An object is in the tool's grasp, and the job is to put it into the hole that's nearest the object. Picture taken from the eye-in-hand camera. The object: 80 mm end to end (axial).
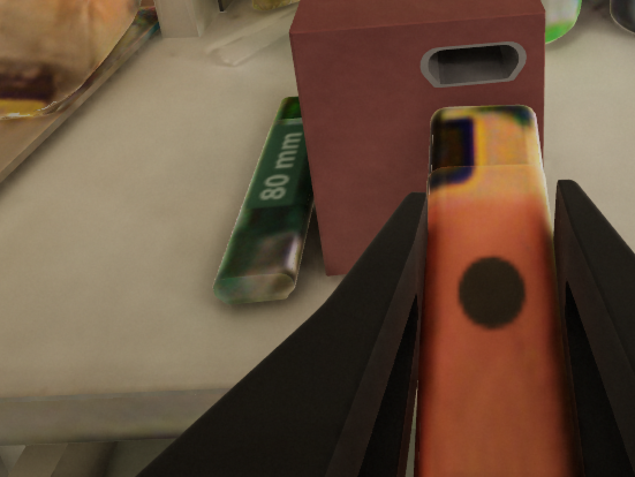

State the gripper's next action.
Swing the object's back end 7 degrees to the right and 14 degrees toward the viewer, pivoting on its leading end. Move the object 4 mm away from the viewer. Then slide it straight in.

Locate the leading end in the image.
(483,117)

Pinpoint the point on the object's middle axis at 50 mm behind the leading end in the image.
(496,407)

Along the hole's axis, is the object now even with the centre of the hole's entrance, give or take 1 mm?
no

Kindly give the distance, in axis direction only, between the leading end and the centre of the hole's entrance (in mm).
26 mm

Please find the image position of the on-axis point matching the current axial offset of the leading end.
(486,131)

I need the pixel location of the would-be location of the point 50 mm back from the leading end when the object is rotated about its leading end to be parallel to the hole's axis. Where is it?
(528,356)

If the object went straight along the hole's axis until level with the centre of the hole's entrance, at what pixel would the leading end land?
(471,52)
